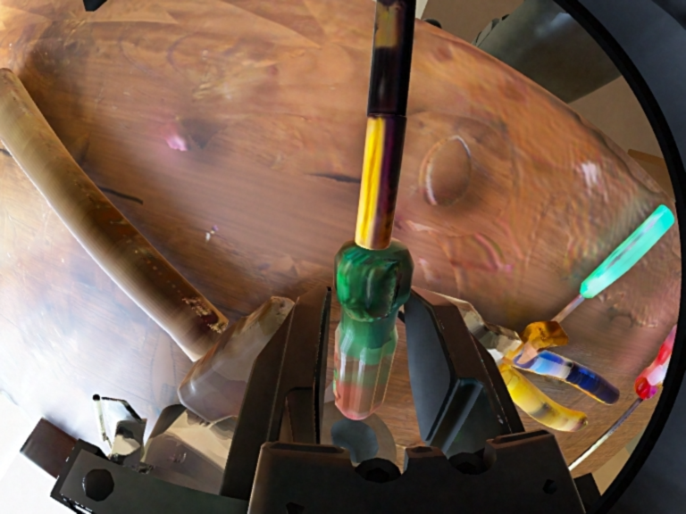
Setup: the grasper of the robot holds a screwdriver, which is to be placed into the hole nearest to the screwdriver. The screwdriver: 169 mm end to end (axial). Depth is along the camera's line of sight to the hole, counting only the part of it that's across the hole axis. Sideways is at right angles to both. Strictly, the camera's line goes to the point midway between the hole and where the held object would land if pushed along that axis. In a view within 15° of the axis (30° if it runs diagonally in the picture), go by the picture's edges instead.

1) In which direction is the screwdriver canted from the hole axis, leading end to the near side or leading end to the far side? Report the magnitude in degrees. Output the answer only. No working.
18° to the far side
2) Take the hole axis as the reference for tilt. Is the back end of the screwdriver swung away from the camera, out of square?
No
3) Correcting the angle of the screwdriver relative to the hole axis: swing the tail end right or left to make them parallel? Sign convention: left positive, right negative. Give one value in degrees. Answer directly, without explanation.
-18
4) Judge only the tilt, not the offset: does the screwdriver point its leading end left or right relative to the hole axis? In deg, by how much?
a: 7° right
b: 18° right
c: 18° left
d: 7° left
b
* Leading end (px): [357, 406]
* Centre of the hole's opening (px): [355, 439]
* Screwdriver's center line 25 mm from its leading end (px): [362, 372]
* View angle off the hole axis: 42°
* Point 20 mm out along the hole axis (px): [376, 419]
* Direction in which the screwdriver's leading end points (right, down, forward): [-0.05, 0.88, 0.48]
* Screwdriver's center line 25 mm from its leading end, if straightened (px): [386, 374]
